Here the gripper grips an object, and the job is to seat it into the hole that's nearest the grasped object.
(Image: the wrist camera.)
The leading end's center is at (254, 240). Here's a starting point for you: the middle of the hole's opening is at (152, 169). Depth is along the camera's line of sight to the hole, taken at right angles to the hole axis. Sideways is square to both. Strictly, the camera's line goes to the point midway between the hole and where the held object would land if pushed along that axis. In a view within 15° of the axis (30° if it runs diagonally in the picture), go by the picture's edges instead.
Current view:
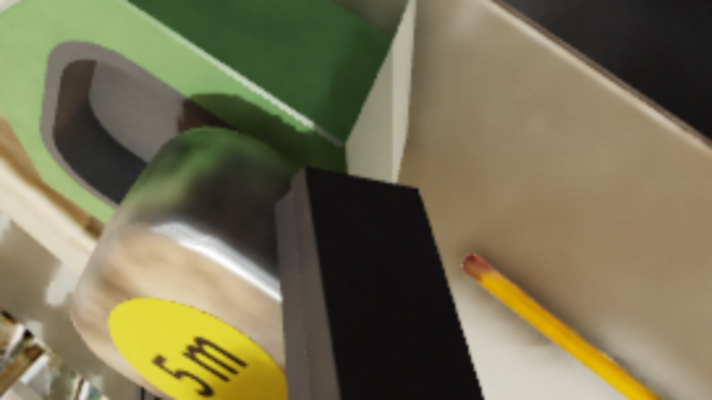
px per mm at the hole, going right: 3.9
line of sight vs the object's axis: 56.0°
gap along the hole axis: 0.009 m
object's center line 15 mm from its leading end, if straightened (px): (222, 302)
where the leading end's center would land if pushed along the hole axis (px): (271, 207)
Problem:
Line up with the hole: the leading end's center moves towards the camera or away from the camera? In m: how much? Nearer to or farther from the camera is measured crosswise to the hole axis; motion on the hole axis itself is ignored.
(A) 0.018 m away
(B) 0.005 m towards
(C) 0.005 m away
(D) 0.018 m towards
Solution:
A
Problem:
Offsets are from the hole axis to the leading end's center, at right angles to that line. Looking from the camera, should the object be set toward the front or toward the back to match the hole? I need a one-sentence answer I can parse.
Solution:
It should be set toward the back.
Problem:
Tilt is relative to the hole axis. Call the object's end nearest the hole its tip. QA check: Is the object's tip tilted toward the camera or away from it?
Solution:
The tip is tilted 9.9° away from the camera.
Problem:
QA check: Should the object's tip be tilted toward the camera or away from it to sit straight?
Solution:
The tip should be tilted 9.9° toward the camera.
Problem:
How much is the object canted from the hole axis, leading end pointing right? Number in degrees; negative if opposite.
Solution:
-2.3
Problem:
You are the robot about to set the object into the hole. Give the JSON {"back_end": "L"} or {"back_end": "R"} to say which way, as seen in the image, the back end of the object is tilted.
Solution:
{"back_end": "R"}
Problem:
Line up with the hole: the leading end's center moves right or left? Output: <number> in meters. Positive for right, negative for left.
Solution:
-0.029
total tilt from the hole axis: 10.1°
